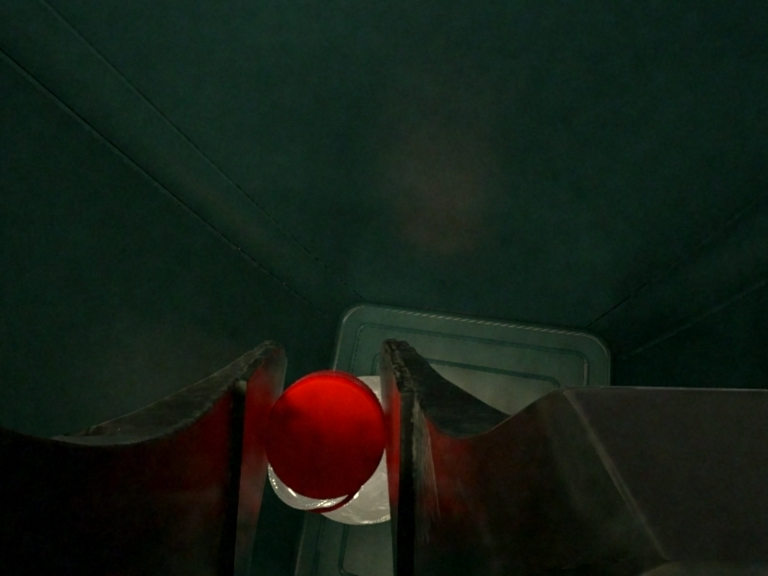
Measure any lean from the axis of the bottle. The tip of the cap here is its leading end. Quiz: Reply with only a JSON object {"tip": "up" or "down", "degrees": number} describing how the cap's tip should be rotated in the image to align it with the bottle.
{"tip": "down", "degrees": 12}
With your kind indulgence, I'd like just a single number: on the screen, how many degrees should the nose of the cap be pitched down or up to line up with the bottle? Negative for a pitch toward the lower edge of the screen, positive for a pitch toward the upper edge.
-12°
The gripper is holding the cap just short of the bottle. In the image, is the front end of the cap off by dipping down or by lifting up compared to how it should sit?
up
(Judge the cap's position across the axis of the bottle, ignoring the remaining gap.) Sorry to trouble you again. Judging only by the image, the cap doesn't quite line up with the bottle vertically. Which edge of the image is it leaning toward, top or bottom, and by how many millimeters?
Top, 9 mm
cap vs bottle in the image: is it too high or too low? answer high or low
high
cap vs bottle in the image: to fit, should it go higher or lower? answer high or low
low
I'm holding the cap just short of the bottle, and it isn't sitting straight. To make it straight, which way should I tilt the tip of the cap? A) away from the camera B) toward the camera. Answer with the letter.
B
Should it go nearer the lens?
No
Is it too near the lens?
Yes
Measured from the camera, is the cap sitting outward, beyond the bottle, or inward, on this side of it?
Inward
